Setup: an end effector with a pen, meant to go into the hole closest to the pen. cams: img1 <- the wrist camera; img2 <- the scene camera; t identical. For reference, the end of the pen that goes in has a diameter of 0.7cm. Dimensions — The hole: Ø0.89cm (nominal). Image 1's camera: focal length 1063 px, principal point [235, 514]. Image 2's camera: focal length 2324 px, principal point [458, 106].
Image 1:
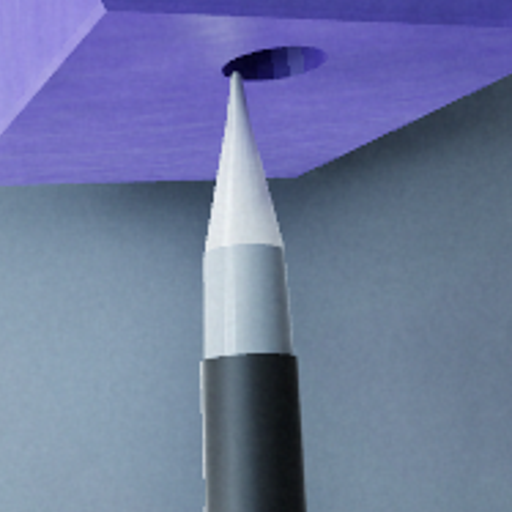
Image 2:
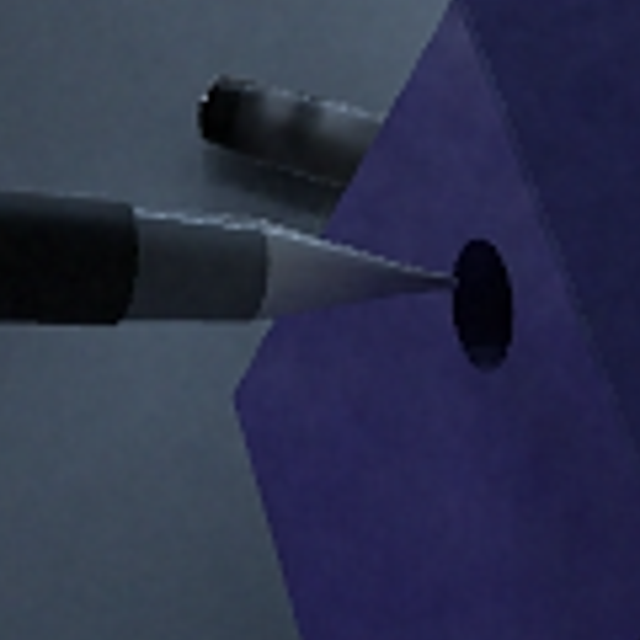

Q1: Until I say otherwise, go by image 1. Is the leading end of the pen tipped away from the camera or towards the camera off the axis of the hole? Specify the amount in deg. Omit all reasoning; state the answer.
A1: 6° away

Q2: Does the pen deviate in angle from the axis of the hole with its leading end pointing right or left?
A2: Right
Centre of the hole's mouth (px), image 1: [274, 64]
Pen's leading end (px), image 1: [236, 74]
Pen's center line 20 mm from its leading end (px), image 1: [247, 312]
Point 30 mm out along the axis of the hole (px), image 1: [314, 421]
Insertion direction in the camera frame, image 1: [-0.12, -0.99, -0.12]
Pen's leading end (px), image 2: [456, 283]
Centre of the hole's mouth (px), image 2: [482, 305]
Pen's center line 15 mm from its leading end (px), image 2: [249, 270]
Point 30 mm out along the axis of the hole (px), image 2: [45, 341]
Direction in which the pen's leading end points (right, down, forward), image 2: [0.89, 0.09, 0.44]
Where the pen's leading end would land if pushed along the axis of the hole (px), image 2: [460, 283]
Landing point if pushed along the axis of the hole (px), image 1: [236, 70]

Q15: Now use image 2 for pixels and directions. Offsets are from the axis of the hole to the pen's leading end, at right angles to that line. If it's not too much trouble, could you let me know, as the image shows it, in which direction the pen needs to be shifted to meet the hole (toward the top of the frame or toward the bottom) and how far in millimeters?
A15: Toward the bottom of the frame, 1.6 mm
